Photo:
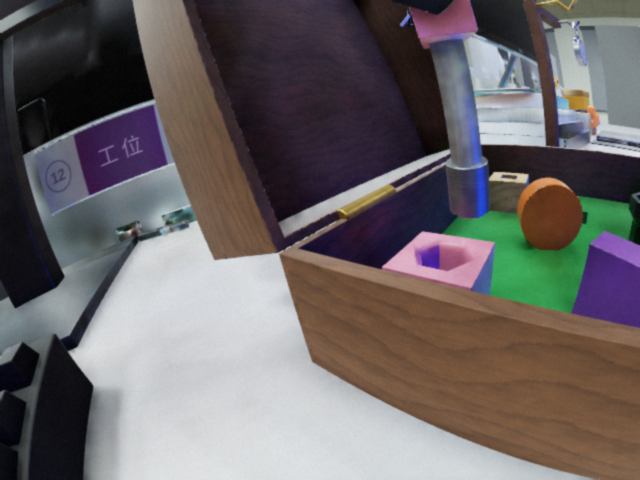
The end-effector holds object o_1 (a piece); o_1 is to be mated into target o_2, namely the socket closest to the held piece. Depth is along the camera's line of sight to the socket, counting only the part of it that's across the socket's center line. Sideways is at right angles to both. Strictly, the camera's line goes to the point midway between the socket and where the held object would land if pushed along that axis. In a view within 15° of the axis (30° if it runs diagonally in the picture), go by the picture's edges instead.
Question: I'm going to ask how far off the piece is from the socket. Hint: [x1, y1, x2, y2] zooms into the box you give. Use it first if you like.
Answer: [310, 0, 590, 280]
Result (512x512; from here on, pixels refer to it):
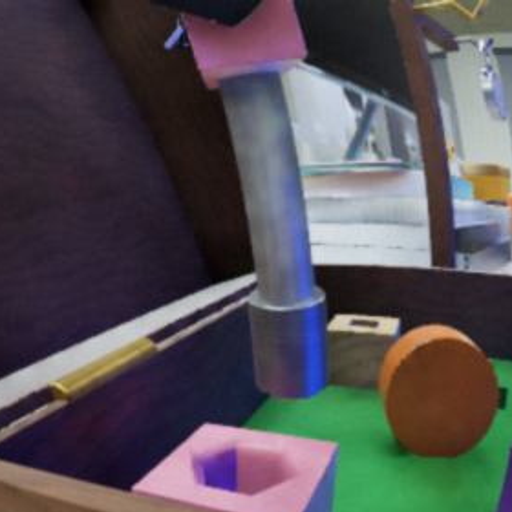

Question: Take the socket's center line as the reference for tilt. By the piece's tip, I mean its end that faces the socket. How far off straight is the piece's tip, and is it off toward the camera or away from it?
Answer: 9°, away from the camera

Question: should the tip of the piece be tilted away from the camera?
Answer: no

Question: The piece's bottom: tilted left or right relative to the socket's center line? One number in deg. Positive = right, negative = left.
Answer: 2

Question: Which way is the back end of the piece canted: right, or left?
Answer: It's canted left.
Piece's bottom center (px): (292, 382)
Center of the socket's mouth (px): (242, 464)
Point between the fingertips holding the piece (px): (212, 42)
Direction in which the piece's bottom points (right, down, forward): [0.29, 0.83, 0.48]

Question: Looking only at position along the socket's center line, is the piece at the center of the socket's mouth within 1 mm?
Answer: No
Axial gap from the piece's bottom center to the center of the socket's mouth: 12.1 mm
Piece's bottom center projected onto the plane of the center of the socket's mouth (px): (291, 454)
